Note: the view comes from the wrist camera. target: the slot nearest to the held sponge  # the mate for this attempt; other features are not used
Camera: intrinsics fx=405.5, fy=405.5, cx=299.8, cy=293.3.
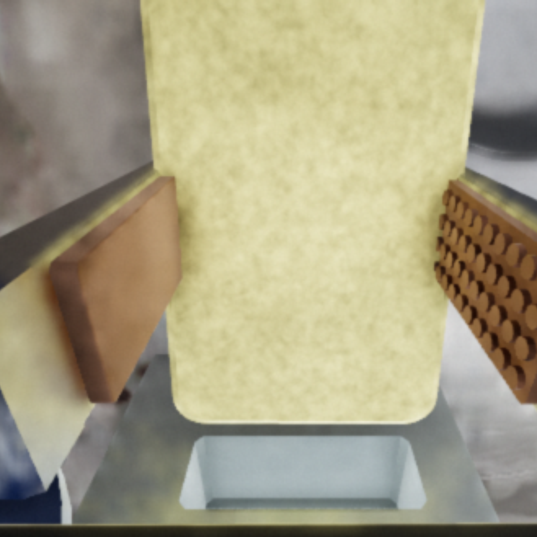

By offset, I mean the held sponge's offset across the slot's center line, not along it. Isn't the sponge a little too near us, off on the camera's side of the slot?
No
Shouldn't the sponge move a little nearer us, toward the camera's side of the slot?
Yes
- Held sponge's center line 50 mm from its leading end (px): (308, 207)
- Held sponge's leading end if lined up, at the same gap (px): (303, 413)
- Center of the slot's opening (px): (302, 469)
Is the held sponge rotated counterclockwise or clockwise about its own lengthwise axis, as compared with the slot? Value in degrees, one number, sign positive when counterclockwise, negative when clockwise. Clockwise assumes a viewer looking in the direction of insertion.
+1
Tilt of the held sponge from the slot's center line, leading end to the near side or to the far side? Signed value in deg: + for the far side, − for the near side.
-13
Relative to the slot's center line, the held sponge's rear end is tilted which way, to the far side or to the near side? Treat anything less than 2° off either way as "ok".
Far side
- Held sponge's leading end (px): (304, 404)
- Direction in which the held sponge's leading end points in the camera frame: [-0.01, 0.96, 0.28]
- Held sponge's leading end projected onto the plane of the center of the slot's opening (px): (303, 459)
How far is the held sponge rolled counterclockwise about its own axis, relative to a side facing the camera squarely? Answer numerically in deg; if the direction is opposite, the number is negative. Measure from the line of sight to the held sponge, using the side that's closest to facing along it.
+2
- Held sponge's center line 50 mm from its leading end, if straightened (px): (306, 219)
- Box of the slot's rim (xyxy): [176, 436, 429, 509]
